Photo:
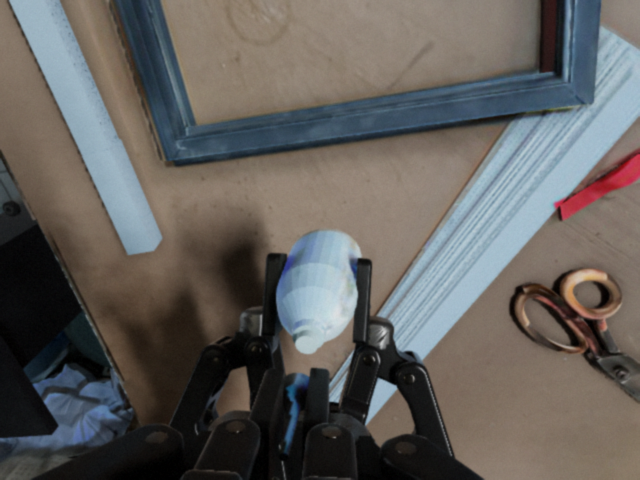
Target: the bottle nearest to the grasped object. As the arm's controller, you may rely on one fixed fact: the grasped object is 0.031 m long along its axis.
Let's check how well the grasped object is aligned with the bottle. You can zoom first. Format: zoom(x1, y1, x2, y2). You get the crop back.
zoom(190, 290, 380, 480)
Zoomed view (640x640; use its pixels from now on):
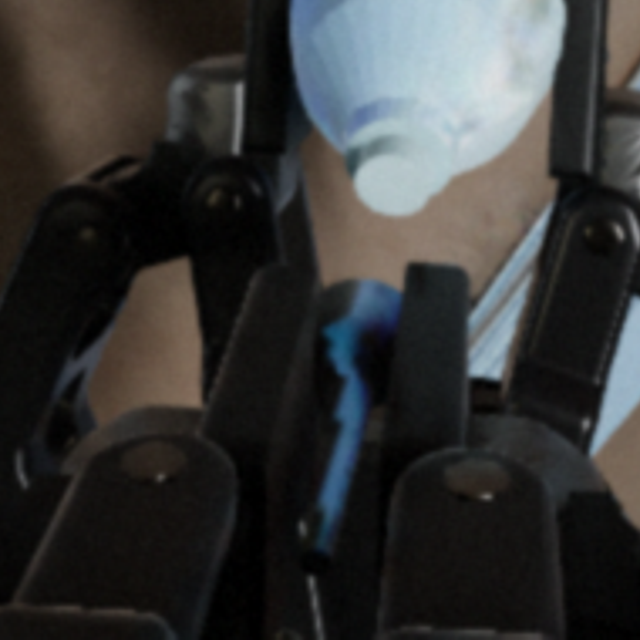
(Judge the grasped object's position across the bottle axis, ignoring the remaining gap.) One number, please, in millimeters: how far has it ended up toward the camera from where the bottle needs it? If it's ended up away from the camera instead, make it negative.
-4.4 mm
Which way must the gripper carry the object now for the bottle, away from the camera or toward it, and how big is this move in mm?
Toward the camera, 4.4 mm.
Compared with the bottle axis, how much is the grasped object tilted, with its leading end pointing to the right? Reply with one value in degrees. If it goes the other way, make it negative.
0
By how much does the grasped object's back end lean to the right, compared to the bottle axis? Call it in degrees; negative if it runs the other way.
0
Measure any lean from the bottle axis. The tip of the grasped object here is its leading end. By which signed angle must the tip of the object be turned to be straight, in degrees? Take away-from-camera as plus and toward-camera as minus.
-8°
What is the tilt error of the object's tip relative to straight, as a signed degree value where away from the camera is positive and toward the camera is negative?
+8°
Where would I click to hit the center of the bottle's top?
[392, 185]
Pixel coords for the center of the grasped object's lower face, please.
[362, 330]
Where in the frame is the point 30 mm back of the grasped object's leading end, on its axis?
[316, 545]
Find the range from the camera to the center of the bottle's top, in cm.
18.0 cm
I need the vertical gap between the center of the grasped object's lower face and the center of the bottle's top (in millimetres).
18.5 mm
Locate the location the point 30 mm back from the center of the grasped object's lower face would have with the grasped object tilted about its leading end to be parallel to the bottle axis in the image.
[307, 578]
